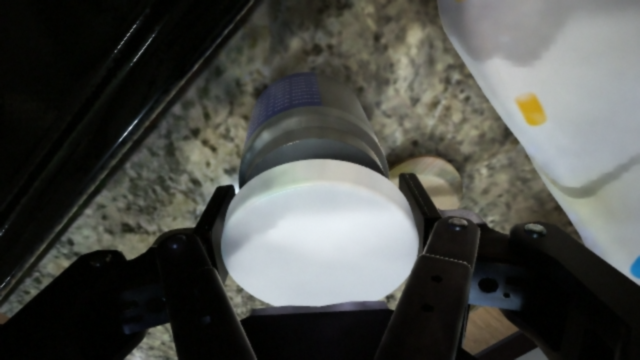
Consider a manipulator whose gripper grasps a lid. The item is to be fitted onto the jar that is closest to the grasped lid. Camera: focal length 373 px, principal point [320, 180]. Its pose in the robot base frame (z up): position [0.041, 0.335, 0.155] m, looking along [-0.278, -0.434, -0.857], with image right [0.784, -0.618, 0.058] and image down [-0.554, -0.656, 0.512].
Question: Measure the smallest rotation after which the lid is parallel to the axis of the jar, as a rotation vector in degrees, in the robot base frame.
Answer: [-5, 7, 0]
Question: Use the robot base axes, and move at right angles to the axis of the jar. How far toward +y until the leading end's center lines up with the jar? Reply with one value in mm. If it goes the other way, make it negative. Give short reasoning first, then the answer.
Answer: Move to the right ≈ -0.1 mm, along [0.83, -0.56, 0.00]
Move away from the viewer ≈ -0.4 mm, along [-0.56, -0.83, 0.00]
y: -0.1 × -0.56 + -0.4 × -0.83 = 0.4 mm
So: 0.4
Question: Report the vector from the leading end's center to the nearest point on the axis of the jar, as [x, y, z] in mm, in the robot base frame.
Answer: [0.1, 0.4, 0.0]
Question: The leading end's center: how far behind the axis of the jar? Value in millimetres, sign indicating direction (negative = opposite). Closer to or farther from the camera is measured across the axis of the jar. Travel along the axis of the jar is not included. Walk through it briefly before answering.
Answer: Leading end at [319, 234], jar at [316, 207]
Gap along the axis ≈ 15.9 mm
Pushed straight on, it lands at [317, 208]
Its miss has a component of 0.9 px away from the viewer
Scale that way ≈ 2.11 px/mm
Offset = 0.9 / 2.11 = 0.4 mm
So: 0.4
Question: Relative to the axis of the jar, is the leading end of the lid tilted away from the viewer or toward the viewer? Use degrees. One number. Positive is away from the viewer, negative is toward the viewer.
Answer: -8
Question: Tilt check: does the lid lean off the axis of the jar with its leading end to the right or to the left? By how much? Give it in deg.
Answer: 3° right
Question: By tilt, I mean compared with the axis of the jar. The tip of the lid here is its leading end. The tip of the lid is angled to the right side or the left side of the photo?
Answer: It is angled to the right side.
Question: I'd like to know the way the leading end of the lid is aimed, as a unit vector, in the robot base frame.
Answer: [0.12, 0.08, -0.99]
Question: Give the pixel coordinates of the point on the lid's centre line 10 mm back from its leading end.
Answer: [320, 256]
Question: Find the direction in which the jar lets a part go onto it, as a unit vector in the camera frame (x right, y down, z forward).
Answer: [-0.06, -0.51, 0.86]
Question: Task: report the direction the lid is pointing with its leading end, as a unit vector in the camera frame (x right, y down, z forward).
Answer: [-0.01, -0.63, 0.78]
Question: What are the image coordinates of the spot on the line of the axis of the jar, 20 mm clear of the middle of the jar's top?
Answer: [319, 241]
